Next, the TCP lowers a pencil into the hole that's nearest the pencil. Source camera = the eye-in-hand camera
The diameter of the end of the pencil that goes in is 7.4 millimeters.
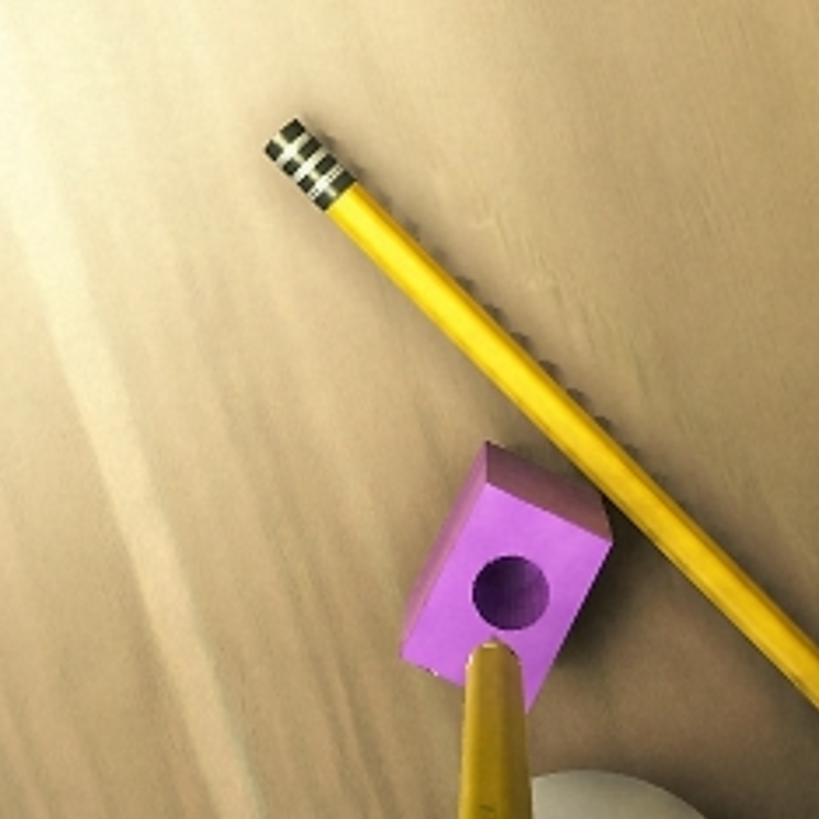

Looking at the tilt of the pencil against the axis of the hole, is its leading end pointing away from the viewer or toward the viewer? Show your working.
Leading end at (494, 637)
50 mm back along its center line: (495, 754)
If it were straight, that would be at (497, 790)
The difference has a component of 35.4 px toward the viewer
At about 8.68 px/mm, that's 35.4 / 8.68 = 4.1 mm
Its back end leans asin(4.1 / 50) = 5° that way, so its leading end points away from the viewer
Answer: away
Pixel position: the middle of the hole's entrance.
(510, 593)
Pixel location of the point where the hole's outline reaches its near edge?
(509, 555)
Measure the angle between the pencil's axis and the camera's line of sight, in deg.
15
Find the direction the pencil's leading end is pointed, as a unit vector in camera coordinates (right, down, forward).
[0.02, 0.00, 1.00]
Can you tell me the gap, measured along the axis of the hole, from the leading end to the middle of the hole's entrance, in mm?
19.7
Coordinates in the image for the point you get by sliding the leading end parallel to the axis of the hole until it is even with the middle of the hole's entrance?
(493, 594)
